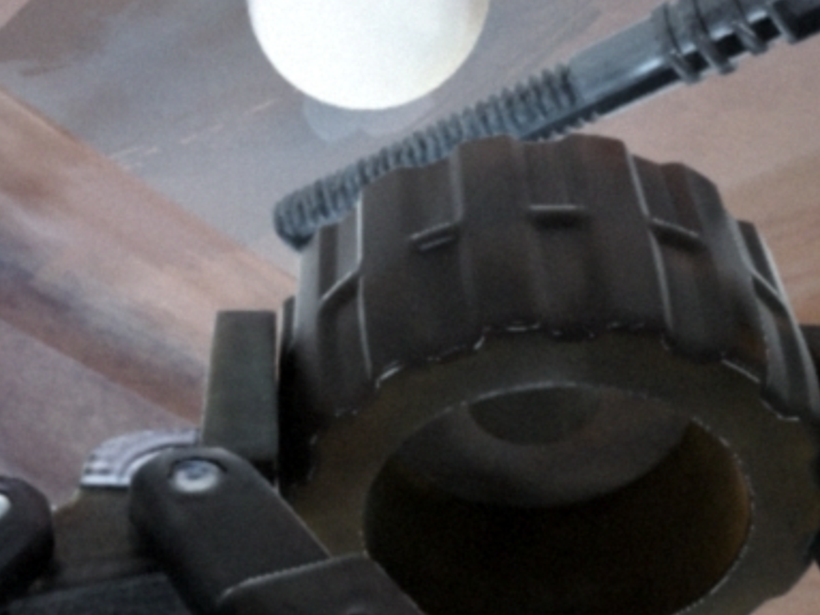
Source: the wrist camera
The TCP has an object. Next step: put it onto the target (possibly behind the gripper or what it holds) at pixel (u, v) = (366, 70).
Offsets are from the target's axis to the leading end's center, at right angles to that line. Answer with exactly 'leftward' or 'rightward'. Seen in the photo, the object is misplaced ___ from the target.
rightward

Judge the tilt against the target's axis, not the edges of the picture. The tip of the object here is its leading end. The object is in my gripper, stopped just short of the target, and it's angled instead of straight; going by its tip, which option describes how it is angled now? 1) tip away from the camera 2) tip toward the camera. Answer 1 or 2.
1

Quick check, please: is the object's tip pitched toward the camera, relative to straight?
No

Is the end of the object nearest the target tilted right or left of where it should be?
left

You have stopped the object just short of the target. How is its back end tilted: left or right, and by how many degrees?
Right, 1.8°

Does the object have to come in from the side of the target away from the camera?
Yes

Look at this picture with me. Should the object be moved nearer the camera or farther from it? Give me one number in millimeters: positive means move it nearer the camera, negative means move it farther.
+9 mm

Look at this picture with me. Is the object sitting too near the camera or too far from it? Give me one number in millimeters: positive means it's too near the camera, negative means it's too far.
-9 mm
